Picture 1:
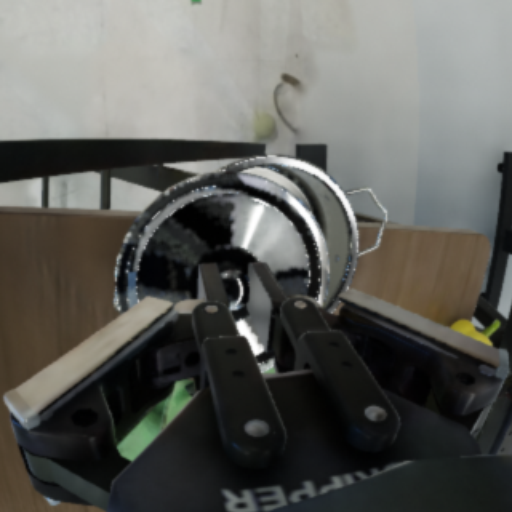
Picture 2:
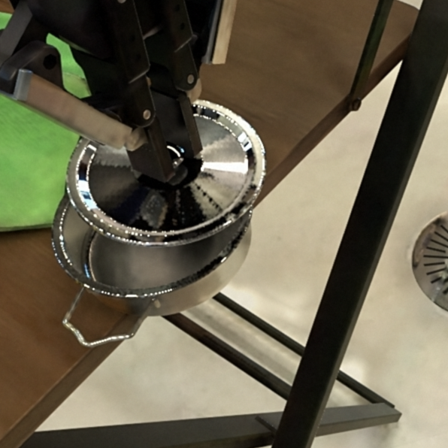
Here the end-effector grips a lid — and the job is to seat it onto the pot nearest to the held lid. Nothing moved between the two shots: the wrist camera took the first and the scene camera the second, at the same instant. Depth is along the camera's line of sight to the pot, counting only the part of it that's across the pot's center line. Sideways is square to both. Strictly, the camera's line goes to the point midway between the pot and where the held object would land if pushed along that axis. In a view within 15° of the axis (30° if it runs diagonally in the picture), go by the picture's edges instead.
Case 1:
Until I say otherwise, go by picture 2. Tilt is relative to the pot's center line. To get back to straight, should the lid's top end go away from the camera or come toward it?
Away

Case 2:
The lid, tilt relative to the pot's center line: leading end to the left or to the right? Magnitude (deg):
6° left

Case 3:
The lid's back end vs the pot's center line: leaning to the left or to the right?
right

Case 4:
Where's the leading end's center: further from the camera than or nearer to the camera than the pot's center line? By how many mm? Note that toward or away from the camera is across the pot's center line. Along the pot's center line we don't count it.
17.7 mm further

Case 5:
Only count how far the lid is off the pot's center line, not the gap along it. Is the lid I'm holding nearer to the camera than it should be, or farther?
It's farther than it should be.
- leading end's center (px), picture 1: (226, 283)
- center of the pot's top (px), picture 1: (269, 262)
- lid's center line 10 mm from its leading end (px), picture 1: (231, 289)
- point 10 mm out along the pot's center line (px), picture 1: (277, 269)
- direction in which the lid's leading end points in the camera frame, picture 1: [-0.09, -0.18, 0.98]
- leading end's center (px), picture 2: (169, 169)
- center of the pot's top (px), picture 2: (153, 210)
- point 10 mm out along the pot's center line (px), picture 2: (147, 197)
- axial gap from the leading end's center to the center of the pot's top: 5.2 mm
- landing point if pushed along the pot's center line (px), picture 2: (171, 175)
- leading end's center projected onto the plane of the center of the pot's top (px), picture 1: (223, 279)

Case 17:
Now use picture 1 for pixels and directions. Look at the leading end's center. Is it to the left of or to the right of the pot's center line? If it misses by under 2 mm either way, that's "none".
left

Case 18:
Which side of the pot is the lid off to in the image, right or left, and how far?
Left, 22.0 mm

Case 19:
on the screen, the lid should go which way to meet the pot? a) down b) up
b

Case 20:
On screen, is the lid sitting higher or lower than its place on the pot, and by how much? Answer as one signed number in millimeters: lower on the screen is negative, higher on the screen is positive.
-6.9 mm
